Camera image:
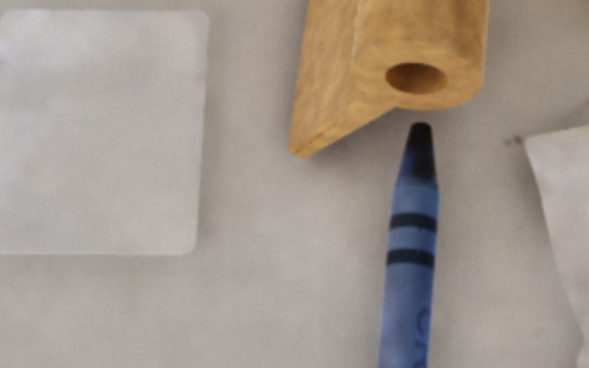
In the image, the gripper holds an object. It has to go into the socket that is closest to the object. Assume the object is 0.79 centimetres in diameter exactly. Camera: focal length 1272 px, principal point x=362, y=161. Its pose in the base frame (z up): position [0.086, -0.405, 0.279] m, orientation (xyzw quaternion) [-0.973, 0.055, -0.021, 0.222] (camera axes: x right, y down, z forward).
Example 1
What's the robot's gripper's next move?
Swing the object's tail end 3° closer to the camera, pivoting on its leading end. Move the object 1.5 mm left and 8.2 mm closer to the camera. Then guide it straight in.

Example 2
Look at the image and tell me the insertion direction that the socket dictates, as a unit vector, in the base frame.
[0.22, 0.98, 0.00]

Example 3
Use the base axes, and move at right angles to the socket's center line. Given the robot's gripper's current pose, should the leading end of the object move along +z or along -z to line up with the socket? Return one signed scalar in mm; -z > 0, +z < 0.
-8.2

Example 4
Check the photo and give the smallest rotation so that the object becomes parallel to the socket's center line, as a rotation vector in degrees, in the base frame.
[-3, 1, -1]

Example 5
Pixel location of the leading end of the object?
x=421, y=125

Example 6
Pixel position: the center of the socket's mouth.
x=416, y=78

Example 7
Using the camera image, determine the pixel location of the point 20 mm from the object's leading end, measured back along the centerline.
x=412, y=238

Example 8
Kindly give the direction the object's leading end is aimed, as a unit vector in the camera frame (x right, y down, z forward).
[0.09, -0.92, 0.39]

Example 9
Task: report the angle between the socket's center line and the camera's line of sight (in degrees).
60

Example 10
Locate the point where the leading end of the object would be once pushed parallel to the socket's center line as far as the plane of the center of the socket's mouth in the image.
x=423, y=103

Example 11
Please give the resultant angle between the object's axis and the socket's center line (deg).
3

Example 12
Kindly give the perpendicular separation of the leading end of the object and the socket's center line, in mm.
8.4
